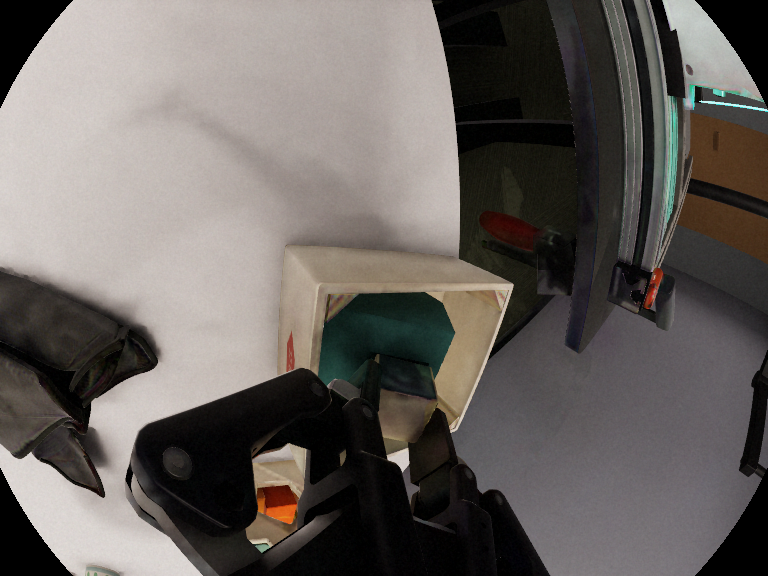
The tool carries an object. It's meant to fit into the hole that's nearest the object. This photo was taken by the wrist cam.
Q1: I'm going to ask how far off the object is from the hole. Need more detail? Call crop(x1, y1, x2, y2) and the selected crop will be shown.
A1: crop(340, 320, 480, 460)
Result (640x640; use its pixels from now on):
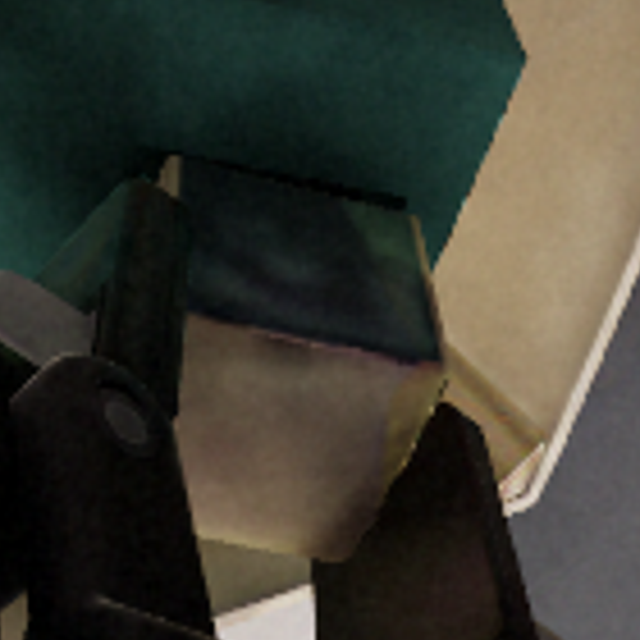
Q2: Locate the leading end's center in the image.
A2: (255, 286)
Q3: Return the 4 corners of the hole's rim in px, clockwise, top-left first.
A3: (132, 142), (409, 197), (324, 390), (73, 346)
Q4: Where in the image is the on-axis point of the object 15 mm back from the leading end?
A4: (258, 368)
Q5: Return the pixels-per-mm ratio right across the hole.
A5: 8.5
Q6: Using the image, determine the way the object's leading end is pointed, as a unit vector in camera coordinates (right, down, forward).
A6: [0.01, -0.30, 0.95]
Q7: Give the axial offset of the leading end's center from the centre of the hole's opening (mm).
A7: 4
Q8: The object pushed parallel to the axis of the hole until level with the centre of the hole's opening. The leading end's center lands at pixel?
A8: (254, 262)
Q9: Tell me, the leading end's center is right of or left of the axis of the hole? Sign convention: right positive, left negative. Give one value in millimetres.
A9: 2
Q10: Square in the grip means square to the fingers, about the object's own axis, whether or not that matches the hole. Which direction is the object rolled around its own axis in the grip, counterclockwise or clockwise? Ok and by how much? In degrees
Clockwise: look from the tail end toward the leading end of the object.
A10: 24.5° counterclockwise
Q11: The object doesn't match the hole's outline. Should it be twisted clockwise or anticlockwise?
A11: anticlockwise
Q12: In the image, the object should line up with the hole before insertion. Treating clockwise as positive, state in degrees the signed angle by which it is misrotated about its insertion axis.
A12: +2.2°
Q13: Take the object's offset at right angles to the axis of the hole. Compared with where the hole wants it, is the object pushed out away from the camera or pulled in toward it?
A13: Pulled in
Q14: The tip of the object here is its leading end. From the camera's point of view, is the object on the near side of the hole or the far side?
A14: The near side.
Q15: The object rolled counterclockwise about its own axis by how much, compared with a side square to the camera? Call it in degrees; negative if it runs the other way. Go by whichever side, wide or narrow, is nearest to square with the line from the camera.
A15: -19.6
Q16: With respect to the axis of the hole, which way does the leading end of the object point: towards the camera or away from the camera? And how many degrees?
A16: 5.1° away
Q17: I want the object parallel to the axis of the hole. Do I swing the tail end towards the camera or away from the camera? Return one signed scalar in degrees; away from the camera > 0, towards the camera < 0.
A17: 5.1
